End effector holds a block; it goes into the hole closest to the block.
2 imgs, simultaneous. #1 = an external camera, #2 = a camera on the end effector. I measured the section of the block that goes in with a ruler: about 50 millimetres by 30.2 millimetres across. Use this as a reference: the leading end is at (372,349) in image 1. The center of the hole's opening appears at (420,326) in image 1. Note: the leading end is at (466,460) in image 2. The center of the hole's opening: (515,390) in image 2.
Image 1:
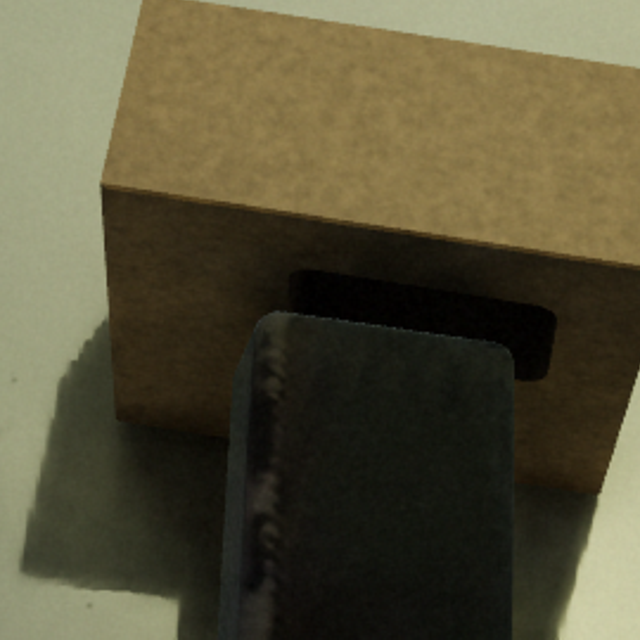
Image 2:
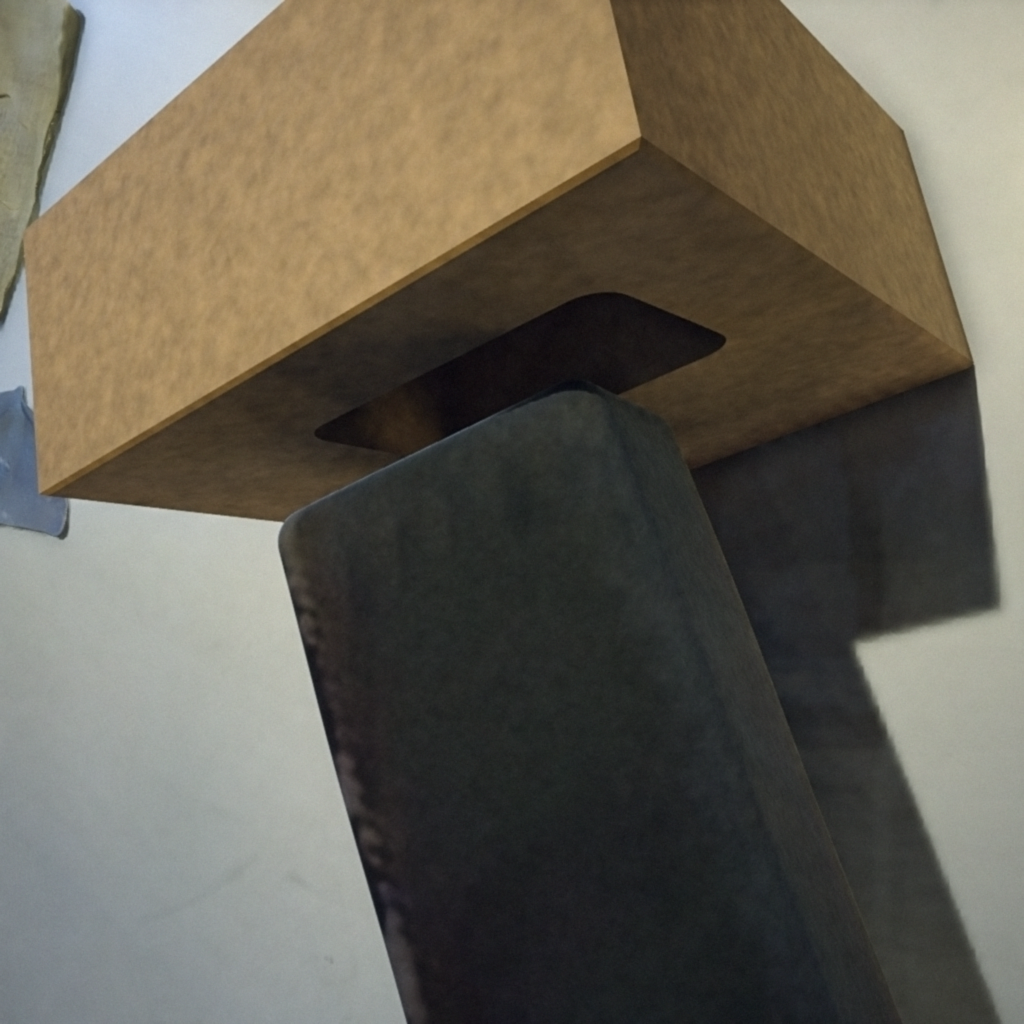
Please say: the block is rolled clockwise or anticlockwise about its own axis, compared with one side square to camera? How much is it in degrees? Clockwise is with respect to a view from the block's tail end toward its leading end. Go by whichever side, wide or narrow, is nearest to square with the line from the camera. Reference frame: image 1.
13.0 degrees clockwise
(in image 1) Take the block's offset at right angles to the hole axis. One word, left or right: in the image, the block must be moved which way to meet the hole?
right
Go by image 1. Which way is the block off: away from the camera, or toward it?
toward
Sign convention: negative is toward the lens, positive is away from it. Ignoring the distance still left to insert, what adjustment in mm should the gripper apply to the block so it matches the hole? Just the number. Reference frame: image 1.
2.5
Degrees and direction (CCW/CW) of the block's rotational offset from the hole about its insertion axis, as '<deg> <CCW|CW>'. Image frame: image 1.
10.9 CW
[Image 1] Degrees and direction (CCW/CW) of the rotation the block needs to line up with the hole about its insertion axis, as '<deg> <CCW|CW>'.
10.9 CCW
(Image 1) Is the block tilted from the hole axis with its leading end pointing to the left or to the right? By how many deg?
6.8 degrees left
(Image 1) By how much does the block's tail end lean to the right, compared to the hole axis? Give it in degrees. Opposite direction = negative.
6.8
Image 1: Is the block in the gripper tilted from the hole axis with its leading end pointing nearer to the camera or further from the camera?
nearer
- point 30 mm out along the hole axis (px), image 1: (398,469)
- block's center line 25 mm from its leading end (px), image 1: (368,475)
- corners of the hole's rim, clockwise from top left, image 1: (289,265), (563,308), (544,384), (285,344)
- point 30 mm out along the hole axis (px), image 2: (556,609)
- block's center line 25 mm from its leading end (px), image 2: (522,637)
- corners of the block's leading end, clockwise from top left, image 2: (269,517), (572,360), (654,406), (386,535)
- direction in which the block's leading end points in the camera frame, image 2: [-0.30, -0.92, 0.27]
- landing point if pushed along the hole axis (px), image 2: (457,408)
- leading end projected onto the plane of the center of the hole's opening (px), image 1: (378,313)
